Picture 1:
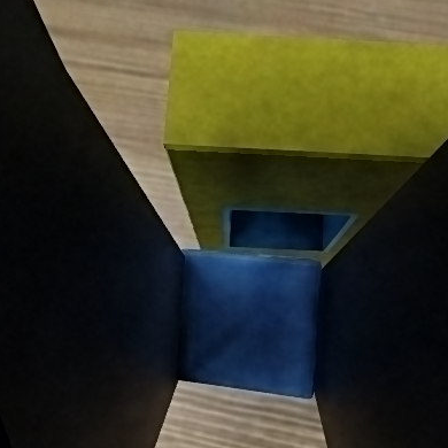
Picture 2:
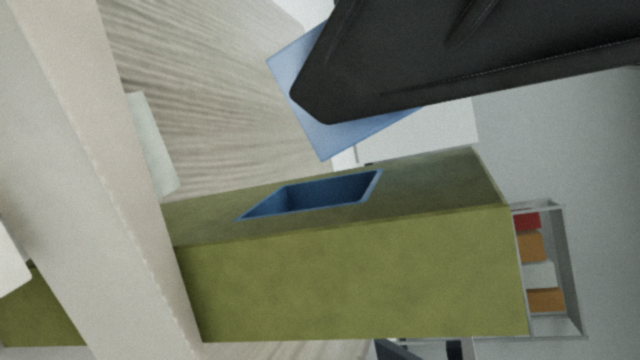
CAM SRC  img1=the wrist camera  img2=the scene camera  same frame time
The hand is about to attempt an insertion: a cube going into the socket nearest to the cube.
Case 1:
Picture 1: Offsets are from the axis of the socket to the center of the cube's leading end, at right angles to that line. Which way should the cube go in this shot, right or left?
It should go right.

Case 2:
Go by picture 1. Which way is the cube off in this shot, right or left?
It's off to the left.

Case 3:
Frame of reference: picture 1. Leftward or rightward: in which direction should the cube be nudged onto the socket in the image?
Rightward

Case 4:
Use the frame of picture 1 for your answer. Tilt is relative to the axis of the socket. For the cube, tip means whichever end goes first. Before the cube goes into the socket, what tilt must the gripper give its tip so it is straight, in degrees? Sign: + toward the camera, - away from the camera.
-15.8°

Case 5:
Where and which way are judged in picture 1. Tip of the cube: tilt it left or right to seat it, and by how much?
Left by 2.3°

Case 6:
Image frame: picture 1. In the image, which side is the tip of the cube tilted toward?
Right

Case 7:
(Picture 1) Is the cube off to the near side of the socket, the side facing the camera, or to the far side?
near
